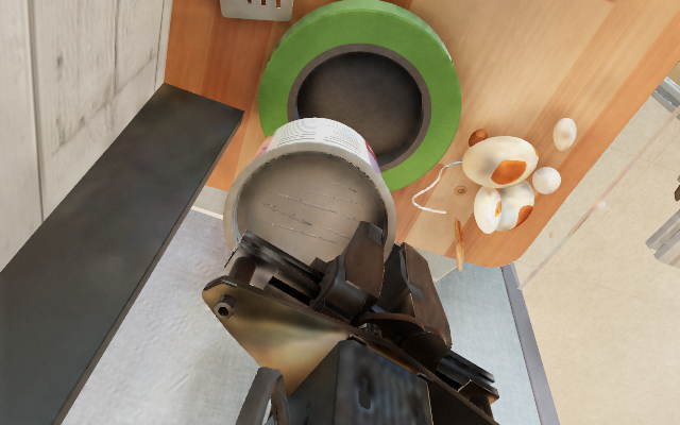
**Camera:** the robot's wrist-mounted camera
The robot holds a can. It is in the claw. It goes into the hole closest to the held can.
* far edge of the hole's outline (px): (352, 169)
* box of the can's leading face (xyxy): [250, 117, 380, 241]
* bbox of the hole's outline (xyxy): [294, 51, 423, 169]
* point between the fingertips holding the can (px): (371, 255)
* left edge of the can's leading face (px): (250, 177)
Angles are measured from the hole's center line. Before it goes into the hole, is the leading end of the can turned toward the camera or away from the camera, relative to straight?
away
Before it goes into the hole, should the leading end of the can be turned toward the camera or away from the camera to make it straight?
toward
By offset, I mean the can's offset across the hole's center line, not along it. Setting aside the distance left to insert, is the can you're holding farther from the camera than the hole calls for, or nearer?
Farther
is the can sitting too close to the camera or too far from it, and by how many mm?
too far from the camera, 21 mm
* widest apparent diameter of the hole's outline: 129 px
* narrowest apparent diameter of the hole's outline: 118 px
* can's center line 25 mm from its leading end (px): (313, 200)
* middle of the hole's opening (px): (358, 115)
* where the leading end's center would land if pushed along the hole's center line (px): (321, 147)
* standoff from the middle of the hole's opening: 34 mm
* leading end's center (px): (315, 182)
